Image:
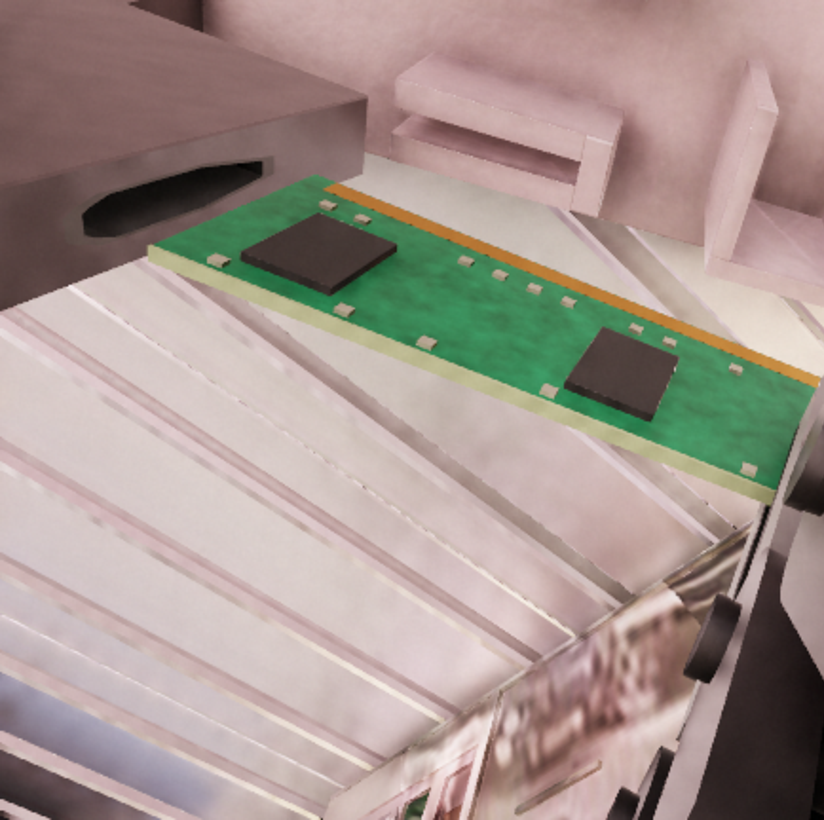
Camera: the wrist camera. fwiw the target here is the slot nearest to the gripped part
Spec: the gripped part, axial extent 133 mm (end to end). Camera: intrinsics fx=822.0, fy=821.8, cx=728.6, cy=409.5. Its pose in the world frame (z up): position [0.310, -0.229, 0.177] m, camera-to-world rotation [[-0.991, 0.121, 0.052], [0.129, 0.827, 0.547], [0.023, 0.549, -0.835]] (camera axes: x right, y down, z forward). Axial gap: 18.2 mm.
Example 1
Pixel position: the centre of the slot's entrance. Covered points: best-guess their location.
(183, 193)
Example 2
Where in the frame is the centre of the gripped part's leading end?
(242, 211)
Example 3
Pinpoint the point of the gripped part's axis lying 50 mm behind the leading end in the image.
(694, 391)
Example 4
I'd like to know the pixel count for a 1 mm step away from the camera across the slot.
6.1
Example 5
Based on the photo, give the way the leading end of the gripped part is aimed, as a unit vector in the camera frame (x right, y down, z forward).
[-0.93, -0.37, -0.05]
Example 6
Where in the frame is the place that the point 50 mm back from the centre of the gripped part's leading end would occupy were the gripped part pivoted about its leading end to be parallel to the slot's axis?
(694, 386)
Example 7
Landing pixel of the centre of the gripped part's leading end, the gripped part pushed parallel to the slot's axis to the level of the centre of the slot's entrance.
(82, 149)
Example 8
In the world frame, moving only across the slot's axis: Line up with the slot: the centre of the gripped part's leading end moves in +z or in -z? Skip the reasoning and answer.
-z
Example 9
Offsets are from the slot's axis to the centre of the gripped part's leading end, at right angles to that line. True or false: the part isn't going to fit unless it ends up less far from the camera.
False
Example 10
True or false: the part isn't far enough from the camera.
True
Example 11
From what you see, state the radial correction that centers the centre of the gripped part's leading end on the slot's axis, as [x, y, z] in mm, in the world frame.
[0.5, 8.8, -12.5]
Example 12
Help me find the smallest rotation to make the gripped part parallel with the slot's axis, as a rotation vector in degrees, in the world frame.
[2, 3, 3]
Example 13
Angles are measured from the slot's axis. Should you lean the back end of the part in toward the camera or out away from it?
toward
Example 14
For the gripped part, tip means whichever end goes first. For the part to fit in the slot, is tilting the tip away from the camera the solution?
Yes
